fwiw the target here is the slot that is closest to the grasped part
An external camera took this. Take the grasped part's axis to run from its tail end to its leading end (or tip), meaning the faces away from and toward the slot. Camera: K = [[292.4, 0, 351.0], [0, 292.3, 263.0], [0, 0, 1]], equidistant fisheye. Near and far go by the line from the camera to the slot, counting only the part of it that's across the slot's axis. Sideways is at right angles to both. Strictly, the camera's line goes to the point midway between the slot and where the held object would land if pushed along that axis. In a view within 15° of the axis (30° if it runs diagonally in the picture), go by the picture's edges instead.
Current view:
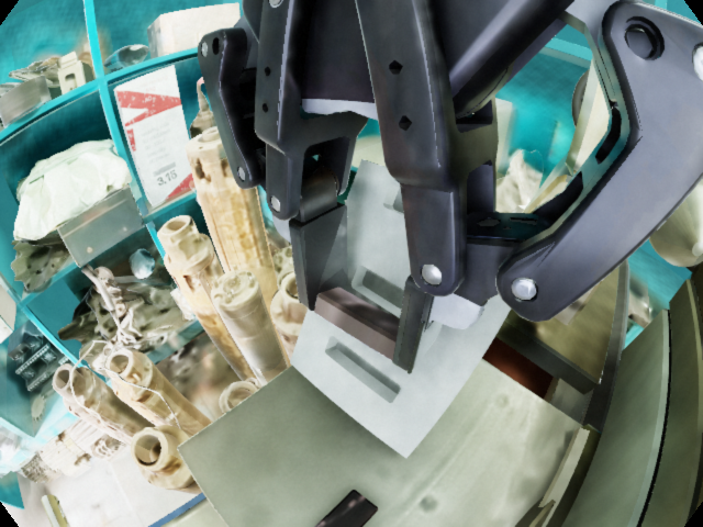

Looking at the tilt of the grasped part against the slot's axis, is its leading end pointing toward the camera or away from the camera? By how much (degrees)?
toward, 2°
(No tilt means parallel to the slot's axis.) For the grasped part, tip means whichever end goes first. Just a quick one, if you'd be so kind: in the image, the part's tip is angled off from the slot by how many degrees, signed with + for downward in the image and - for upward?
-3°
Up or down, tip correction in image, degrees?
Down 3°
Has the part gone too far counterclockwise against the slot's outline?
Yes
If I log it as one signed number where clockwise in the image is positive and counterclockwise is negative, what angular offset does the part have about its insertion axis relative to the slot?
-4°
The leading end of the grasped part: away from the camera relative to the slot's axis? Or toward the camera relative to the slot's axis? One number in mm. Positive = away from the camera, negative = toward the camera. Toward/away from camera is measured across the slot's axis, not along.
7.5
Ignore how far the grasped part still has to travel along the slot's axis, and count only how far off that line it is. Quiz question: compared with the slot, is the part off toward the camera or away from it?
Away from it
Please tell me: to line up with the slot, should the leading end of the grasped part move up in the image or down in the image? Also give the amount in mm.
up, 3.4 mm
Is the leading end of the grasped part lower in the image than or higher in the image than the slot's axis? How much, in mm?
lower, 3.4 mm
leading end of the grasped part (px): [373, 316]
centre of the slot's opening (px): [393, 299]
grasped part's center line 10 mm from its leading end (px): [359, 323]
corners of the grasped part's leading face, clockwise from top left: [338, 285], [420, 329], [412, 349], [333, 304]
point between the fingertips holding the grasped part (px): [367, 322]
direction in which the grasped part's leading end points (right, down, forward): [0.57, -0.11, 0.81]
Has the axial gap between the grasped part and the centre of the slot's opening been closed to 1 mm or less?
no
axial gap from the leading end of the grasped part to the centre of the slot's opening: 5.9 mm
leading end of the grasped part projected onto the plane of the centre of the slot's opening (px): [381, 313]
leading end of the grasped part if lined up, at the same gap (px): [386, 301]
